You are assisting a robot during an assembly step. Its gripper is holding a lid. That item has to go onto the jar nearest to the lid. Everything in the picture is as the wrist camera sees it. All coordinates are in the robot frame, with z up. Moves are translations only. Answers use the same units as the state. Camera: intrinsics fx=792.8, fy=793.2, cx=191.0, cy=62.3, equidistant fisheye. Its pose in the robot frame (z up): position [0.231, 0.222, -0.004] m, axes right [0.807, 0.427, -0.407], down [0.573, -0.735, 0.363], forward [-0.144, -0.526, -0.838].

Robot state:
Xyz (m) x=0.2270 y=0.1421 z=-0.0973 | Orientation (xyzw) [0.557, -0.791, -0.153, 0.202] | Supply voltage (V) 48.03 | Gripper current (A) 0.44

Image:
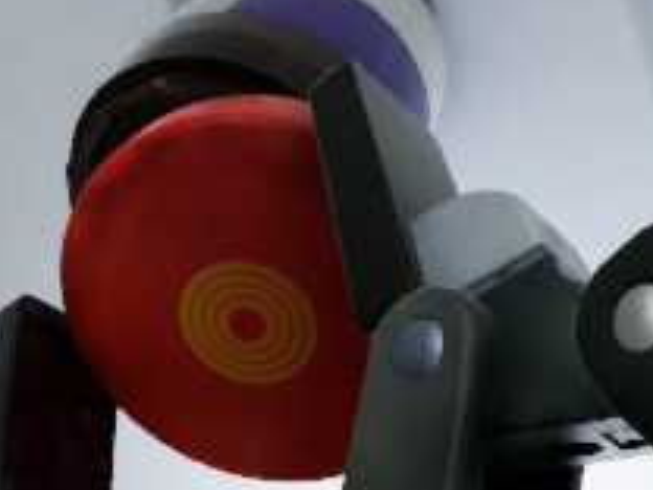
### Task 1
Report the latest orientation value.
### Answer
[0.557, -0.791, -0.153, 0.202]

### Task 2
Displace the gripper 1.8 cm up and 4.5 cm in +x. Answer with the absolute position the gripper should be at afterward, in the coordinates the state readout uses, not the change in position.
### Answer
x=0.2720 y=0.1421 z=-0.0793

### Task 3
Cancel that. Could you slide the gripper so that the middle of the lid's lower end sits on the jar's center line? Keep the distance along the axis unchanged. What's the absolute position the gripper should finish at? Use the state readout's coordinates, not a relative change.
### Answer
x=0.2123 y=0.1292 z=-0.0973
